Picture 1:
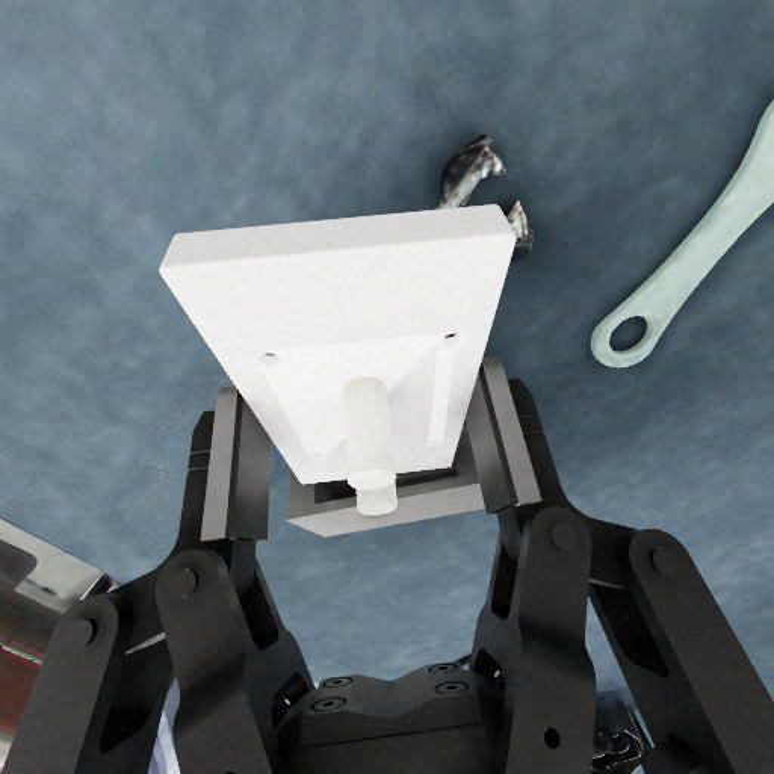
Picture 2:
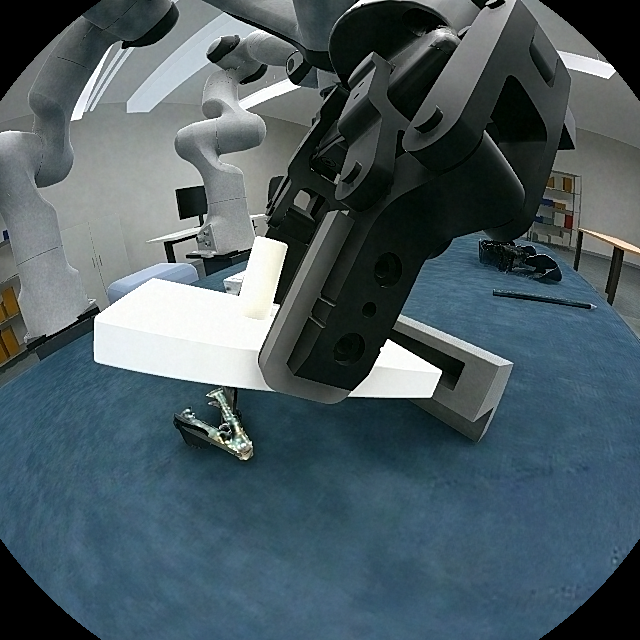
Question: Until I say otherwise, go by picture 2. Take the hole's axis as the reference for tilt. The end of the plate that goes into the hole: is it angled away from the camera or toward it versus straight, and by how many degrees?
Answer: Toward the camera, 14°
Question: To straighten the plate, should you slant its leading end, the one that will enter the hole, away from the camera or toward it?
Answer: away
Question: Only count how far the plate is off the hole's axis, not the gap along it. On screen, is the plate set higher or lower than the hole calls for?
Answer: lower
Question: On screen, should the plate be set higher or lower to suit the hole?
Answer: higher
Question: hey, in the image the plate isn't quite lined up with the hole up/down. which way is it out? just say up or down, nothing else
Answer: down
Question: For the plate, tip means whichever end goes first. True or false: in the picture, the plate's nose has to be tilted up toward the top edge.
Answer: True
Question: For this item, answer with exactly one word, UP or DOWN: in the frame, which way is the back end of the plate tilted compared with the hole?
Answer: UP
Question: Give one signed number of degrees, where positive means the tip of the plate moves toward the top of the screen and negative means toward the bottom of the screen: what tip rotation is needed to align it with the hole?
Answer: 5
